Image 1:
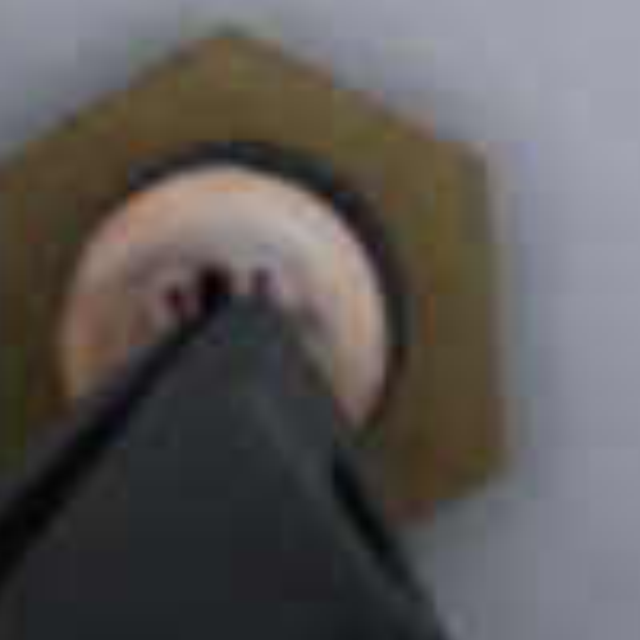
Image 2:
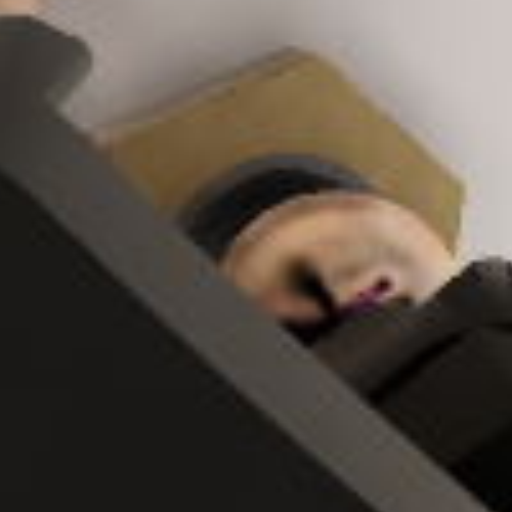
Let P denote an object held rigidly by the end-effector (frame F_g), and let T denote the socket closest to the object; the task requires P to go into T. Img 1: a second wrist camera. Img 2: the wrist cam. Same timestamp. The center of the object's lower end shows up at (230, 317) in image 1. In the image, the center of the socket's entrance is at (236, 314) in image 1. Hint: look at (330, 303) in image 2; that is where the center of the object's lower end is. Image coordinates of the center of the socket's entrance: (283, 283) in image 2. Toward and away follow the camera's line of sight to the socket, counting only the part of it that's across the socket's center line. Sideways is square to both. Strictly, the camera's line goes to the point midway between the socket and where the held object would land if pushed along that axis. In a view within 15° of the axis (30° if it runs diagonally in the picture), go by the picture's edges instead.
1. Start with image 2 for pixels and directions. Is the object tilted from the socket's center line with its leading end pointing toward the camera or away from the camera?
Away
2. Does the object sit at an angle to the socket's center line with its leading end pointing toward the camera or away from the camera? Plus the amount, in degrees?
Away, 16°
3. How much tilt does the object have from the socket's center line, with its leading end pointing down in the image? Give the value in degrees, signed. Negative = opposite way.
-8
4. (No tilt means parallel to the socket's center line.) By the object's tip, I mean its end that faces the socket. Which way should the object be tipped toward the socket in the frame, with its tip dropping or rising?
dropping
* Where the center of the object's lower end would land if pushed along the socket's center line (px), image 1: (235, 311)
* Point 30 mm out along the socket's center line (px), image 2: (414, 345)
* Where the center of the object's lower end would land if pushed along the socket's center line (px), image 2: (285, 281)
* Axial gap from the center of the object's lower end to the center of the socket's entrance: 11.4 mm
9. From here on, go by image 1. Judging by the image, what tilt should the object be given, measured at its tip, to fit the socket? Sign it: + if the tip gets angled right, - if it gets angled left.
-6°
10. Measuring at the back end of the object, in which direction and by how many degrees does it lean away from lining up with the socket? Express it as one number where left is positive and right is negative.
+6°
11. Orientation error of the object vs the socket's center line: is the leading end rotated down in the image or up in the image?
Up
